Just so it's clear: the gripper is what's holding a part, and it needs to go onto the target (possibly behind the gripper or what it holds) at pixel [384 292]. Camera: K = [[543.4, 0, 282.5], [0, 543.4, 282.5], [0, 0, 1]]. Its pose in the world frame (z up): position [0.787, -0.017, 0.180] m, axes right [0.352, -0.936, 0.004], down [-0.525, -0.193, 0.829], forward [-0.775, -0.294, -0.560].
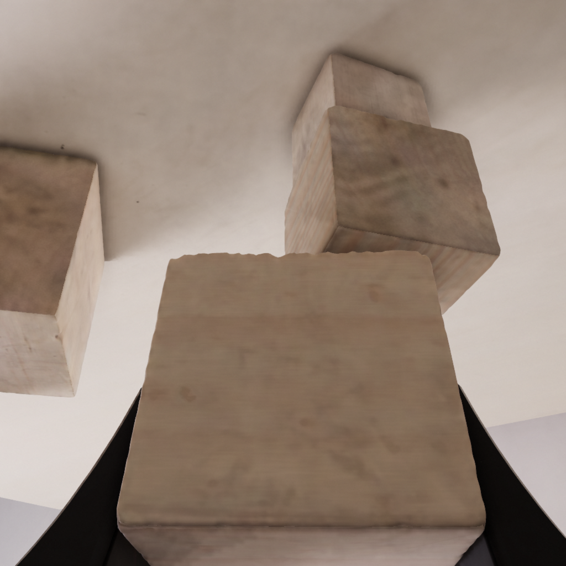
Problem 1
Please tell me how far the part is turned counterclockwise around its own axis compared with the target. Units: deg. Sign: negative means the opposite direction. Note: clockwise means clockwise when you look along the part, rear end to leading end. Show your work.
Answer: Across its leading end, its midline runs from [188, 327] to [410, 325]
Matched to the target, that would run from [188, 307] to [400, 344]
So it's rolled about 18° counterclockwise
So: 18
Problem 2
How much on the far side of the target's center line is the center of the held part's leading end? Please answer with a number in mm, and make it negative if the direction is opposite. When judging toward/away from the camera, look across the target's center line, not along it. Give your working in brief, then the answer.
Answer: Leading end at [298, 326], target at [384, 292]
Gap along the axis ≈ 15.3 mm
Pushed straight on, it lands at [297, 280]
Its miss has a component of 18.3 px closer to the camera
Scale that way ≈ 1.87 px/mm
Offset = 18.3 / 1.87 = 9.8 mm
So: -9.8
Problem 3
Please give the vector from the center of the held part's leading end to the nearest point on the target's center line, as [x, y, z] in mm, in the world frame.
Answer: [3.3, -26.8, 0.0]
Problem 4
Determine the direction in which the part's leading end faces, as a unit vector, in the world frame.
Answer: [-0.09, -0.05, -0.99]
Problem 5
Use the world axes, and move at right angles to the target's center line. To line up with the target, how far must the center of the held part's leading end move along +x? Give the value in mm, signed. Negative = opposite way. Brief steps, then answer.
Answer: Move right ≈ 25.2 mm, along [0.47, -0.88, 0.00]
Move farther from the camera ≈ 9.8 mm, along [-0.88, -0.47, 0.00]
x: 25.2 × 0.47 + 9.8 × -0.88 = 3.2 mm
So: 3.2
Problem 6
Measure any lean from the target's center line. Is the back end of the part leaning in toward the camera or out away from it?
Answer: toward
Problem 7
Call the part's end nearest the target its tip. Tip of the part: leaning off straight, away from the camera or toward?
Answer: Away
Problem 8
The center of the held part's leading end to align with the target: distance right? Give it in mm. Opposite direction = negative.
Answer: 25.2
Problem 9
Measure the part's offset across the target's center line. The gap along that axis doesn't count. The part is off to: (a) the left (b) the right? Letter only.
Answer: a
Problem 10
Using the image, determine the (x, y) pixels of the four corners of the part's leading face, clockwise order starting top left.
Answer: [166, 252], [429, 248], [396, 381], [204, 382]
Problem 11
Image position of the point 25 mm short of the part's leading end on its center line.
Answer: [299, 410]
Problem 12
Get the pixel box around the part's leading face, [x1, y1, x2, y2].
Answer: [166, 248, 429, 382]
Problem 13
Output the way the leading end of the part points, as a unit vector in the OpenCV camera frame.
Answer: [0.01, -0.76, 0.64]
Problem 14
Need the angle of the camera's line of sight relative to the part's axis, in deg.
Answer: 54
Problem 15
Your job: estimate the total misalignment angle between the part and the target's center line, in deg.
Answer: 6
